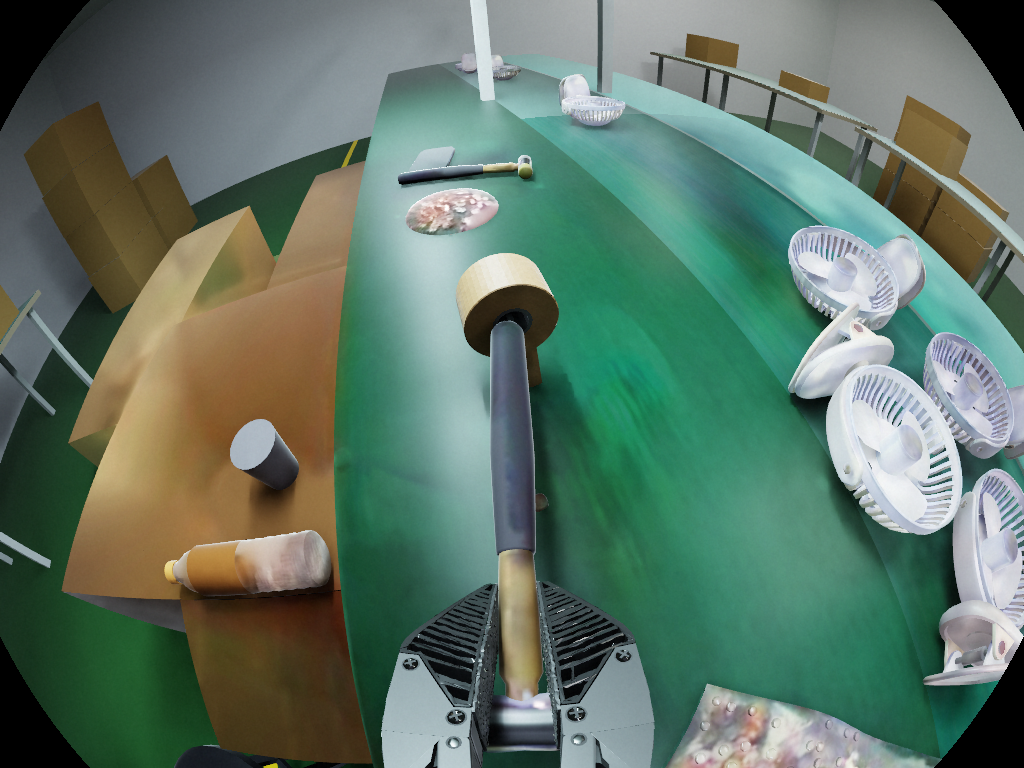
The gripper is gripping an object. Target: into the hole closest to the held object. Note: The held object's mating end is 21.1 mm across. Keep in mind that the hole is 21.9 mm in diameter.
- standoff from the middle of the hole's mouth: 0.51 cm
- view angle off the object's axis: 38.0°
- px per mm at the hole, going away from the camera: 1.1
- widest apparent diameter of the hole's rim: 33 px
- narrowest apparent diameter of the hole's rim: 24 px
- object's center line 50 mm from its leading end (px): [509, 386]
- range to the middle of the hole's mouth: 26.0 cm
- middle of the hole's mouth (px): [512, 324]
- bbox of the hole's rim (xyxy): [496, 311, 528, 336]
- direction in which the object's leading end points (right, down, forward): [-0.03, -0.72, 0.70]

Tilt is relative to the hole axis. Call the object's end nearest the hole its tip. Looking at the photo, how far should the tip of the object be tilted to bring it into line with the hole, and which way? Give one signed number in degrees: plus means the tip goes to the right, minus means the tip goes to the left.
-10.7°

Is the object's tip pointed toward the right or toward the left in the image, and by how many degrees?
Toward the right, 10.7°

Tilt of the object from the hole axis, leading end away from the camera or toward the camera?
away

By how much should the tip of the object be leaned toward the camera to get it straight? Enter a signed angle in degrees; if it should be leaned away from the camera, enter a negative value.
8.5°
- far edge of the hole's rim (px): [516, 335]
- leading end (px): [507, 331]
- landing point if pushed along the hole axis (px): [505, 326]
